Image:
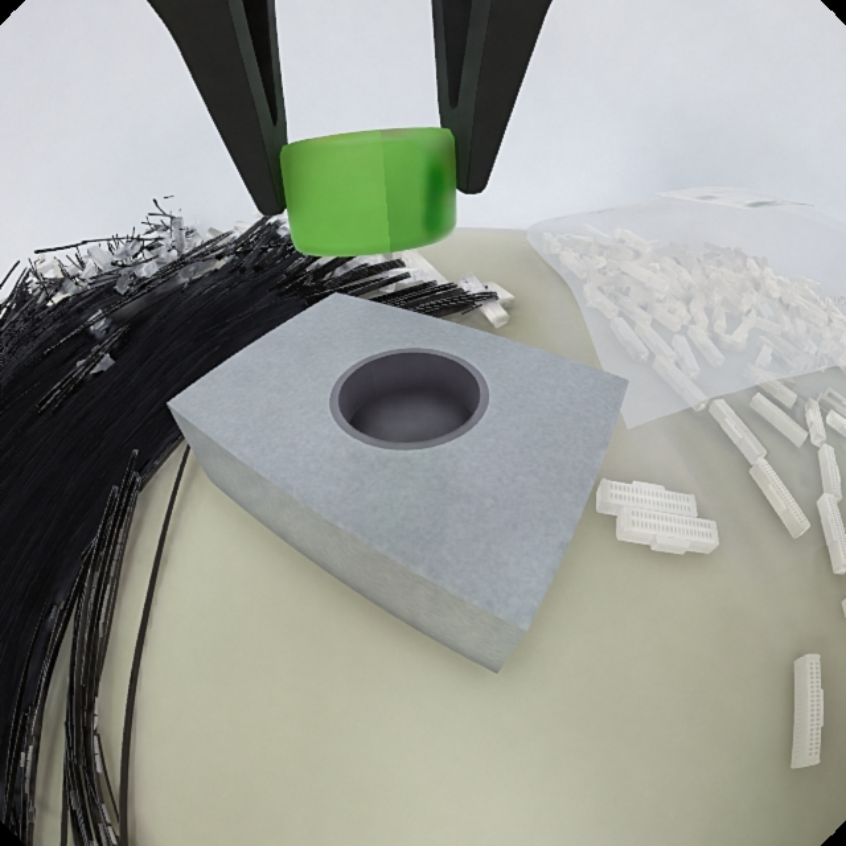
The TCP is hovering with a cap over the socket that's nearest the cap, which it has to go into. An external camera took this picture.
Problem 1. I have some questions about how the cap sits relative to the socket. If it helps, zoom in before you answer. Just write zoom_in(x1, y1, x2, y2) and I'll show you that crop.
zoom_in(170, 50, 630, 510)
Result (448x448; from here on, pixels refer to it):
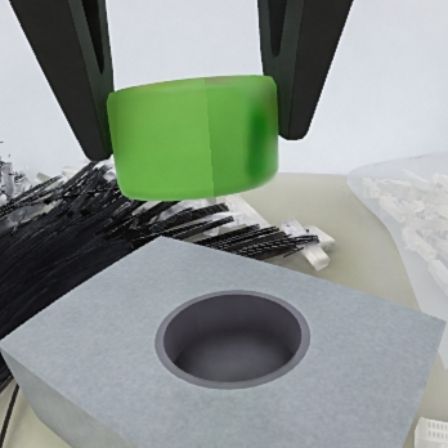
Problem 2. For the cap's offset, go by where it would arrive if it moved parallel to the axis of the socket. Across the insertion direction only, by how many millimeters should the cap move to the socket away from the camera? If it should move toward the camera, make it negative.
-4.4 mm
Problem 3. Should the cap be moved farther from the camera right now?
No
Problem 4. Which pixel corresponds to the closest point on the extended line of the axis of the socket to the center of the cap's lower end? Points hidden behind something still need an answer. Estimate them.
[222, 181]
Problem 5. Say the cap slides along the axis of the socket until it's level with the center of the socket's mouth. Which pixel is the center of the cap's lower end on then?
[212, 322]
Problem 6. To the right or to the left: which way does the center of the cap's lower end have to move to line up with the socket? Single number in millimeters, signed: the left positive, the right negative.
-4.3
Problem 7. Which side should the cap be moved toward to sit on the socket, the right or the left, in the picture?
right
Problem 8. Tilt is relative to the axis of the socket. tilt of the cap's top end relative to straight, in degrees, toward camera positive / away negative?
-2°
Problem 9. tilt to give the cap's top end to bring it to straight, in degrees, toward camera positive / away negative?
+2°
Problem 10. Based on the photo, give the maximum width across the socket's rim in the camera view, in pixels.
139 px
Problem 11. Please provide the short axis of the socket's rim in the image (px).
87 px
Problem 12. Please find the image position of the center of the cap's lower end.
[198, 177]
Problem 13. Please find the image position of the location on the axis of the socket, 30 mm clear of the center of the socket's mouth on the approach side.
[223, 205]
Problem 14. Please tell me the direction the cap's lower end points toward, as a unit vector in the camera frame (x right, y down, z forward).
[0.04, 0.75, 0.66]
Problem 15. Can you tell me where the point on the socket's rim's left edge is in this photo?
[163, 338]
